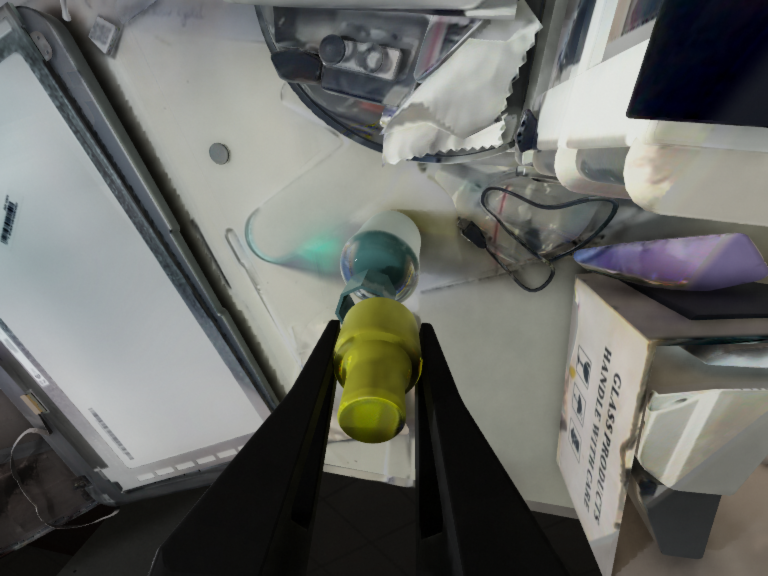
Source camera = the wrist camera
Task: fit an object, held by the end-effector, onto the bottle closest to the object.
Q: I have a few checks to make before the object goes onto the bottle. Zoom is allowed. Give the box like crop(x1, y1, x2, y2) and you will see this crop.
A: crop(300, 210, 540, 450)
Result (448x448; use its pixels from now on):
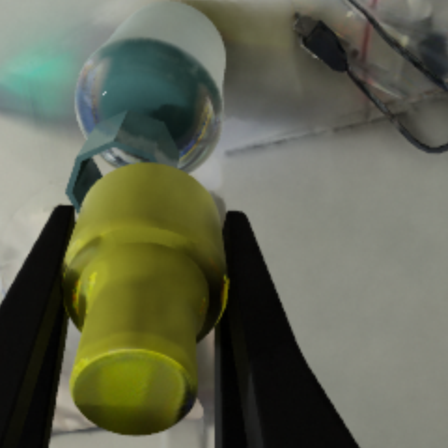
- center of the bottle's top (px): (118, 191)
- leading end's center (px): (149, 228)
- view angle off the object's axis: 27.0°
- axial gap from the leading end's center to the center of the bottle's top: 13.9 mm
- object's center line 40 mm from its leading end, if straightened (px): (116, 356)
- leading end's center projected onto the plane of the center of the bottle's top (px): (156, 198)
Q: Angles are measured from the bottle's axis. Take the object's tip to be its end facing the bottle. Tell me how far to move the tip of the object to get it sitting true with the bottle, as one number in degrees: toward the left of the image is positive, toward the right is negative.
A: -3.8°
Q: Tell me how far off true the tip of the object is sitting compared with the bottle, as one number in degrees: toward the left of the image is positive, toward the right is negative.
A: 3.8°
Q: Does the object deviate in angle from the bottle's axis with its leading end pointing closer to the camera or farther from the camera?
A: farther
